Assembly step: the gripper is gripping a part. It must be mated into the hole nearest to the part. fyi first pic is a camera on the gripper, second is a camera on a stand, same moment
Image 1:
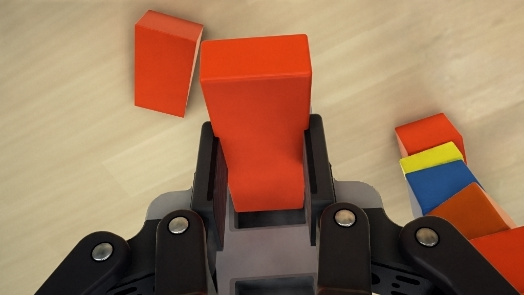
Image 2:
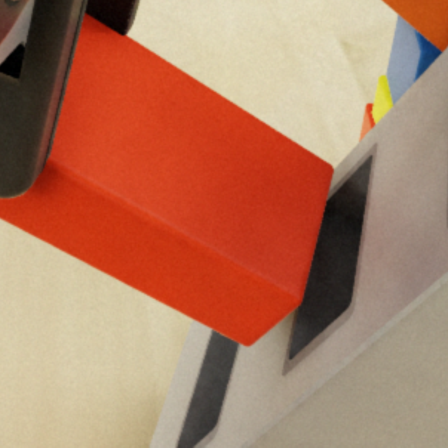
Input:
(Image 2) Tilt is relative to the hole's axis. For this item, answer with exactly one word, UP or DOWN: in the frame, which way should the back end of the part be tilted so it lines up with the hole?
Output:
DOWN
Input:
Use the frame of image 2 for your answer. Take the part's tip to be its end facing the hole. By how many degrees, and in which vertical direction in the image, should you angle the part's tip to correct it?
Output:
3° up
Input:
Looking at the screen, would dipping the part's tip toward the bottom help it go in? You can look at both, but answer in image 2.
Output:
No
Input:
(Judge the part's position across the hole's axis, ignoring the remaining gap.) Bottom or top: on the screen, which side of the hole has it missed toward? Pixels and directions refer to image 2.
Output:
bottom
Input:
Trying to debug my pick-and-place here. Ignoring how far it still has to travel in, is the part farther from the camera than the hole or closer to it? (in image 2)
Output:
Farther
